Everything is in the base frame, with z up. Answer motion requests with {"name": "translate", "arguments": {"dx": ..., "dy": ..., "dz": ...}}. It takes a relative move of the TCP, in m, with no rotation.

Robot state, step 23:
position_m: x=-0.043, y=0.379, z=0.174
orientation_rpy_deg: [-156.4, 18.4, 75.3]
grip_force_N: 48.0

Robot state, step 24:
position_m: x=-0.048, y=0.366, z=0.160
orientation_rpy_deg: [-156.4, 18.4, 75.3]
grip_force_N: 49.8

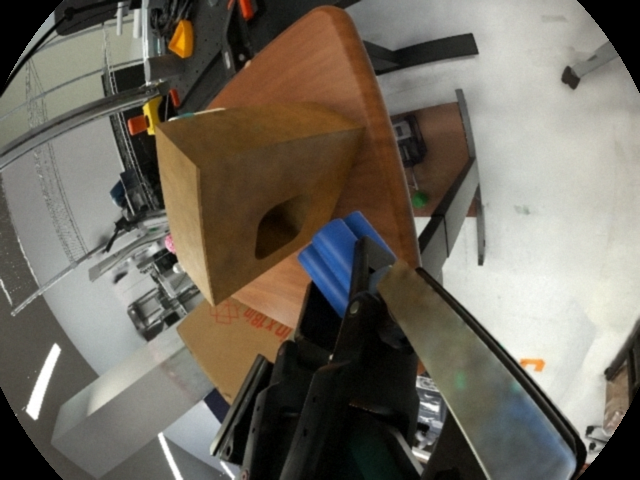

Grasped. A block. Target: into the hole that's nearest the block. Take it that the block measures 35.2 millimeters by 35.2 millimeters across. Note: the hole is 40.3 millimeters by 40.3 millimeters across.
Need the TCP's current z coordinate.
0.160
